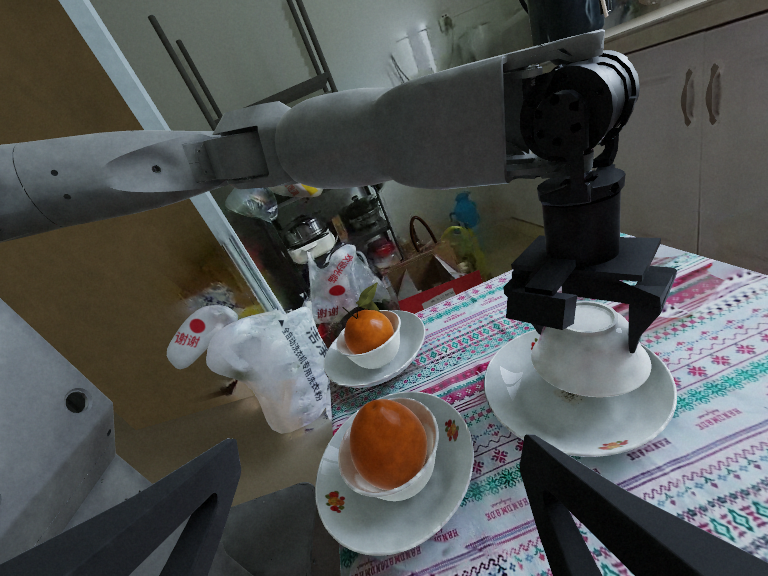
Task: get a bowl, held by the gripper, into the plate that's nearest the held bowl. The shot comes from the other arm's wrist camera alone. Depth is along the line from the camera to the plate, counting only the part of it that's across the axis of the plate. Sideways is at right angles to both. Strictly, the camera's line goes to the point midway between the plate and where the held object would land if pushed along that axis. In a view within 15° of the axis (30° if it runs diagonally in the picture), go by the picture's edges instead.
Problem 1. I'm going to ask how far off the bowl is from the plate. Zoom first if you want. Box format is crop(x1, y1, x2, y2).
crop(308, 100, 768, 560)
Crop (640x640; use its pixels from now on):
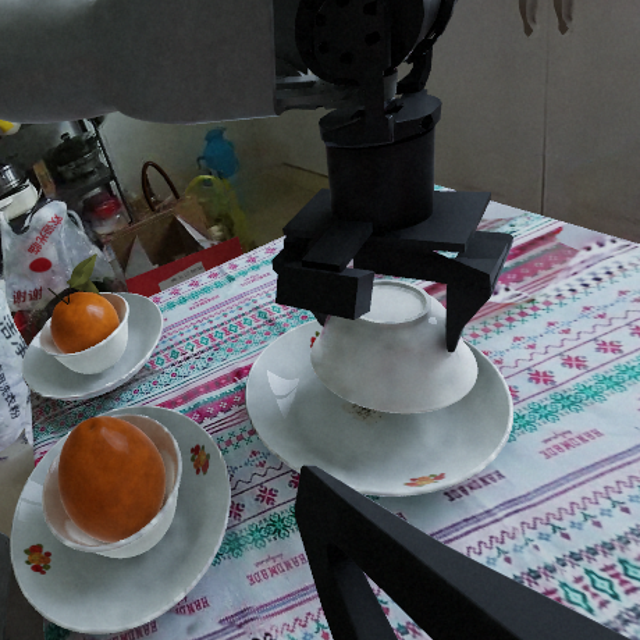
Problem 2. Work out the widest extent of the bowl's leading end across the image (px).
167 px
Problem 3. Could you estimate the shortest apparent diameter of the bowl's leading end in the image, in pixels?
96 px
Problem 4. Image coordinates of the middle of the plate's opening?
[361, 386]
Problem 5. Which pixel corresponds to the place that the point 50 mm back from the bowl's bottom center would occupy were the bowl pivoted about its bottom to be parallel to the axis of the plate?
[380, 310]
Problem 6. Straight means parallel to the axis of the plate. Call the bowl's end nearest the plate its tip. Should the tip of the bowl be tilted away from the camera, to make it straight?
Yes
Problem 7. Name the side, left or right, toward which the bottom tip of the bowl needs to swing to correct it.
right
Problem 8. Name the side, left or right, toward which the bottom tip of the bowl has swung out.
left
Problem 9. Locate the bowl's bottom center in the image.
[387, 359]
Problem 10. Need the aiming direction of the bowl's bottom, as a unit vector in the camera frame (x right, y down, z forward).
[0.29, 0.85, 0.44]
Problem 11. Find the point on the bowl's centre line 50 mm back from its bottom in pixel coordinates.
[386, 308]
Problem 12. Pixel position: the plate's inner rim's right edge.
[503, 385]
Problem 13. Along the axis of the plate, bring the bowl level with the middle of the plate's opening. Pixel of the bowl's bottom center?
[388, 364]
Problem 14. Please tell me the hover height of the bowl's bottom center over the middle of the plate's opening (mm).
6.0 mm
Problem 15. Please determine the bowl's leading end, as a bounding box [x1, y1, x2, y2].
[310, 316, 477, 414]
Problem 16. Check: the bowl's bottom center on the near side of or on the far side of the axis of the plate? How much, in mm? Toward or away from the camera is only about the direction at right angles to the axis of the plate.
far side, 21.8 mm
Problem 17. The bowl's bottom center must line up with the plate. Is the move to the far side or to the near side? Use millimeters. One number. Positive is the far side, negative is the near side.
-21.8
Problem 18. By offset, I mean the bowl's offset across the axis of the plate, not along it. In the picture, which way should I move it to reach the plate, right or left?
left
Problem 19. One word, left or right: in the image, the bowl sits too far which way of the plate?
right
